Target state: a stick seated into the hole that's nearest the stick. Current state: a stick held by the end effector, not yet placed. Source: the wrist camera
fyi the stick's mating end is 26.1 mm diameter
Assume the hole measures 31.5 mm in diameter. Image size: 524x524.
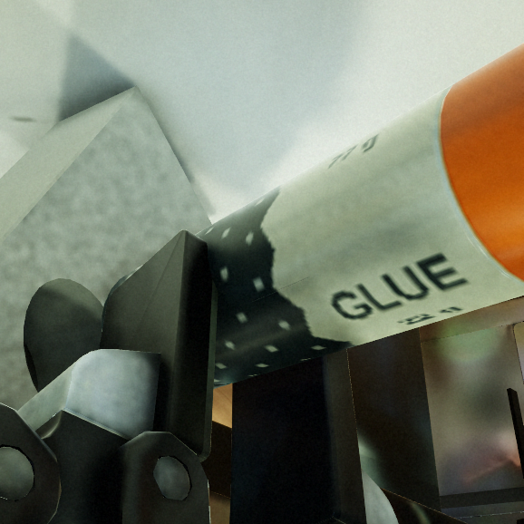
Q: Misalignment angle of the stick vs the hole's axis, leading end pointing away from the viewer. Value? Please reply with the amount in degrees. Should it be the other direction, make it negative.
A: 23
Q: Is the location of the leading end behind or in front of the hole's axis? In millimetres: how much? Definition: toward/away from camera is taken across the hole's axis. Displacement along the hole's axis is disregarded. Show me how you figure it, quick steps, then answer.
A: Leading end at (159, 334), hole at (77, 353)
Gap along the axis ≈ 18.9 mm
Pushed straight in, it lands at (81, 354)
Its miss has a component of 3.6 px away from the viewer
Scale that way ≈ 2.99 px/mm
Offset = 3.6 / 2.99 = 1.2 mm
So: Behind, 1.2 mm
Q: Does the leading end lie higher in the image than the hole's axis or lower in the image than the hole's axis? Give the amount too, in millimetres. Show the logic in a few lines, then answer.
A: Leading end at (159, 334), hole at (77, 353)
Gap along the axis ≈ 18.9 mm
Pushed straight in, it lands at (81, 354)
Its miss has a component of 2.0 px toward the bottom of the picture
Scale that way ≈ 4.93 px/mm
Offset = 2.0 / 4.93 = 0.4 mm
So: Lower, 0.4 mm
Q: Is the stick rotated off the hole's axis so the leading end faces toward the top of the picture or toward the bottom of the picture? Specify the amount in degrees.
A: Down, 6°
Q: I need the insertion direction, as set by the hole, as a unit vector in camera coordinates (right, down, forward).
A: [-0.84, 0.24, 0.48]
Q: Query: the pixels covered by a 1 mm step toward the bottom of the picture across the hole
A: 4.9
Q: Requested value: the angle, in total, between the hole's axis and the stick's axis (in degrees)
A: 23°
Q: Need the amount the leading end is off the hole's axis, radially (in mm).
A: 1.3 mm
